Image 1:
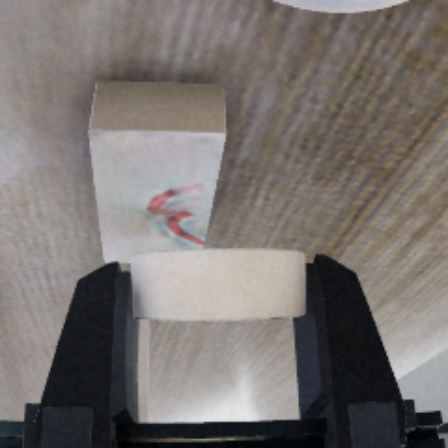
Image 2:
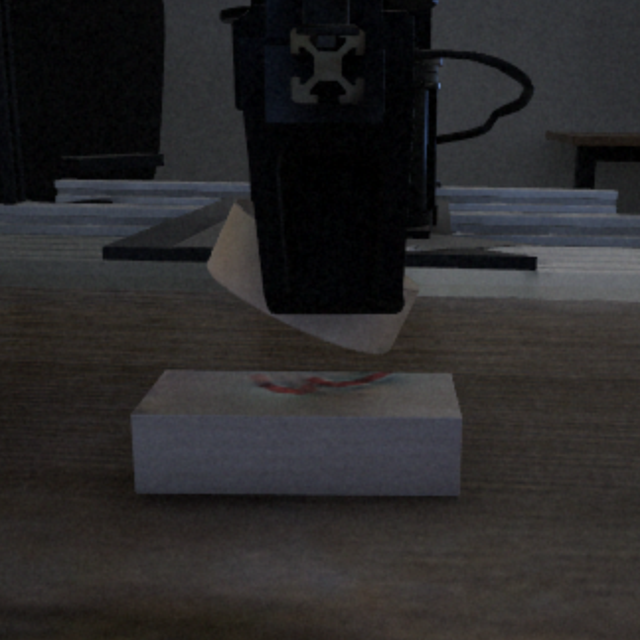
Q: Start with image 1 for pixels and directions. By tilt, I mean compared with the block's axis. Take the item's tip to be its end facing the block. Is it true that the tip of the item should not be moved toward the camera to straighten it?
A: Yes

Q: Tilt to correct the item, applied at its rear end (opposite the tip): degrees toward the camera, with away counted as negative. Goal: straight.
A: 25°

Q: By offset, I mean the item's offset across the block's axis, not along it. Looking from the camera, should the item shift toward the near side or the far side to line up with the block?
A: Far side

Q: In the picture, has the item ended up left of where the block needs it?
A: No

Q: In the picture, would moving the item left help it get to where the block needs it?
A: Yes
